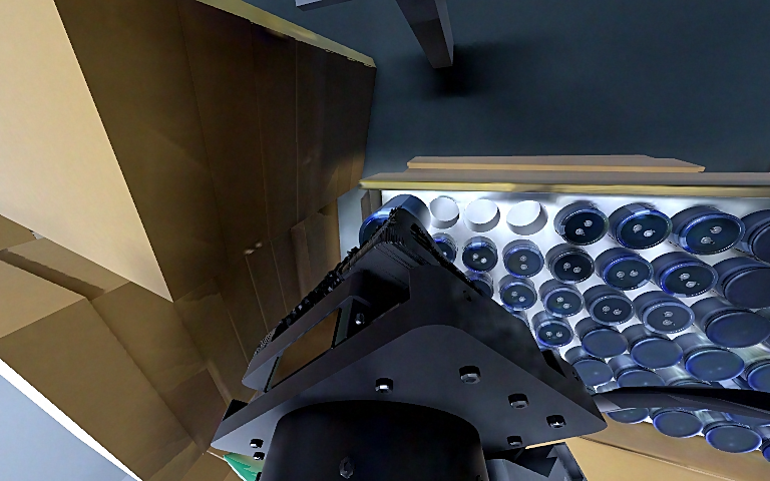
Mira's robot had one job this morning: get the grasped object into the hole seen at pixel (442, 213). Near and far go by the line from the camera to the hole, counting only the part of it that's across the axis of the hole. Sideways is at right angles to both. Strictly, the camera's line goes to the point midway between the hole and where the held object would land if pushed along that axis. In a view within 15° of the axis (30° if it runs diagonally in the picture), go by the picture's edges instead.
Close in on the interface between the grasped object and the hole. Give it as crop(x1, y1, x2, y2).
crop(330, 90, 490, 250)
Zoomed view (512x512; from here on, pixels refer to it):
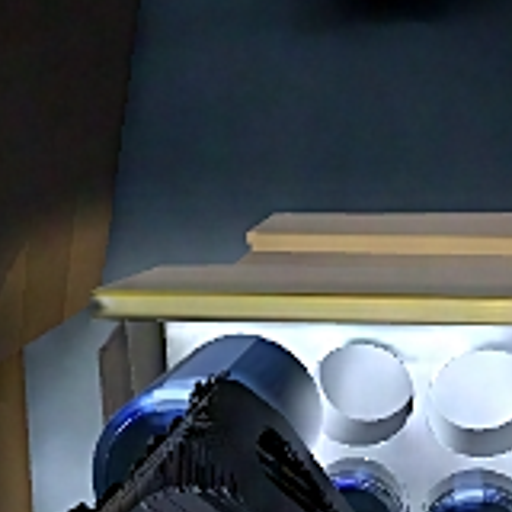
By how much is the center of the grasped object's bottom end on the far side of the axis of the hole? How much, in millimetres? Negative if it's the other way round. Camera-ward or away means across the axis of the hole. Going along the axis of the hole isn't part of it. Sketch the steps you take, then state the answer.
Leading end at (244,411), hole at (358,397)
Gap along the axis ≈ 108.7 mm
Pushed straight in, it lands at (313,323)
Its miss has a component of 44.1 px towards the camera
Scale that way ≈ 2.71 px/mm
Offset = 44.1 / 2.71 = 16.3 mm
=> -16.3
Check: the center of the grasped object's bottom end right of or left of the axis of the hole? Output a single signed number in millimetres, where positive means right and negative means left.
-27.4
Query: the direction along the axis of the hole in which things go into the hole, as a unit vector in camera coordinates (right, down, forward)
[0.31, -0.37, 0.87]
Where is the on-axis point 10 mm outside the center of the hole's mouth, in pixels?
(356,404)
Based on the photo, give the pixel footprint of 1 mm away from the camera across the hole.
2.6
